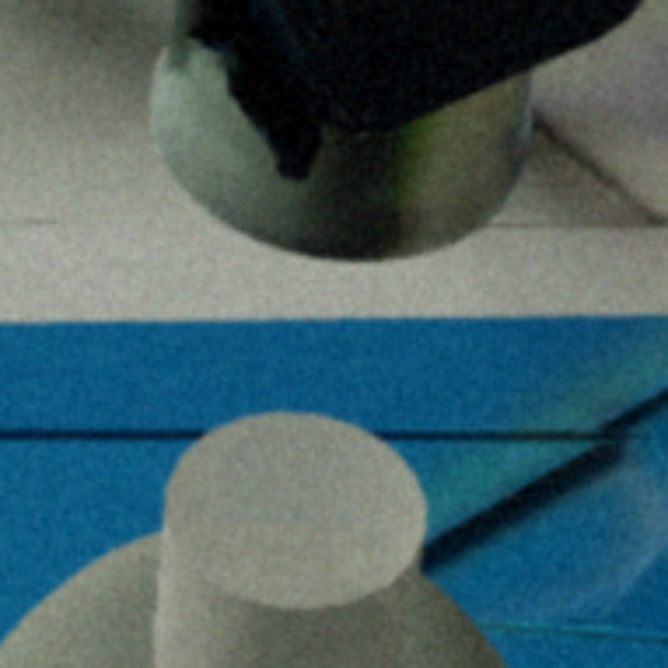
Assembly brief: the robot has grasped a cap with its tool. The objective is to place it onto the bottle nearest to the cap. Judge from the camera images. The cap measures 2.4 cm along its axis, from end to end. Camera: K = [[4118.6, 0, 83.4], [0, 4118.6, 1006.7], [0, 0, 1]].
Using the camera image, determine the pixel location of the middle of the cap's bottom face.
(337, 133)

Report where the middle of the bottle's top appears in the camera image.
(295, 508)

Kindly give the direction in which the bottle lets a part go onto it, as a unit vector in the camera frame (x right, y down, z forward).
[-0.03, 0.57, 0.82]

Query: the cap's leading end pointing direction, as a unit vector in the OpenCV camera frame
[-0.08, 0.61, 0.79]

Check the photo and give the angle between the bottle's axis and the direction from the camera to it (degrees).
42

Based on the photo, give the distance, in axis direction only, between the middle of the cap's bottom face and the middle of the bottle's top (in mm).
15.2

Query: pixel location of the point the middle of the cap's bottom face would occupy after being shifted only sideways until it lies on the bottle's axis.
(326, 239)

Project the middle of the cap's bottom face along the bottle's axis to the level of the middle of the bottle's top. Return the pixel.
(307, 404)

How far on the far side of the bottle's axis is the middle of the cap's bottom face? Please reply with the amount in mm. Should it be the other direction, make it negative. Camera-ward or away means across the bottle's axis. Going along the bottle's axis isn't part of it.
+5.9

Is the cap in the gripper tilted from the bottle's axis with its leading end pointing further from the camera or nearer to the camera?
Nearer

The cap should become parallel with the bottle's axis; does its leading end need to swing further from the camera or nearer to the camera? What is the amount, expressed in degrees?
3° further
